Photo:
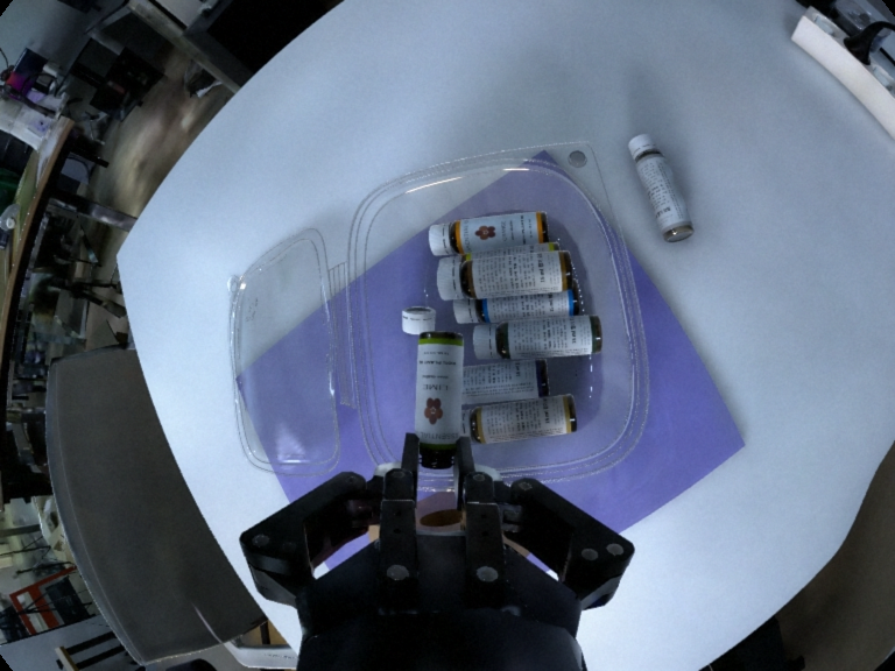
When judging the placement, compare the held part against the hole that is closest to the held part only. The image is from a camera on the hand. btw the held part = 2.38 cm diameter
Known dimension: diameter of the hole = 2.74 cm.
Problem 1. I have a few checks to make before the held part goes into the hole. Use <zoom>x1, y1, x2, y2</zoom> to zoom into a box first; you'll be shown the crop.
<zoom>260, 270, 600, 610</zoom>
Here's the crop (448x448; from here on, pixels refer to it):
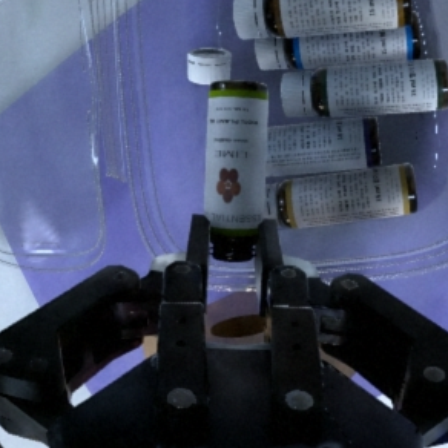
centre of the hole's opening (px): (243, 325)
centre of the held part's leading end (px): (232, 257)
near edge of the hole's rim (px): (245, 336)
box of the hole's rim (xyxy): [209, 314, 277, 337]
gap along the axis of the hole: 28 mm
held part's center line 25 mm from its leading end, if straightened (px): (222, 196)
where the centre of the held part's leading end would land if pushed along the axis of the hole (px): (243, 322)

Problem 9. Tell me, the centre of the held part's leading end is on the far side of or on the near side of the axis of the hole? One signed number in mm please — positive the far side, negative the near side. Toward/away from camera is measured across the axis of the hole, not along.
4

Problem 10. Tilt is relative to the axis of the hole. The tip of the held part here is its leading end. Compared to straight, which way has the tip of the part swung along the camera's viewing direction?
Away from the camera

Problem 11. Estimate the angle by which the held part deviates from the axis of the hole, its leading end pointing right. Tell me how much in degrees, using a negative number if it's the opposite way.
-11.0

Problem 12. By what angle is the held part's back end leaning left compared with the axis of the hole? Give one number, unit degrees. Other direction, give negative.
-11.0
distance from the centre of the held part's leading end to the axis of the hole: 4 mm
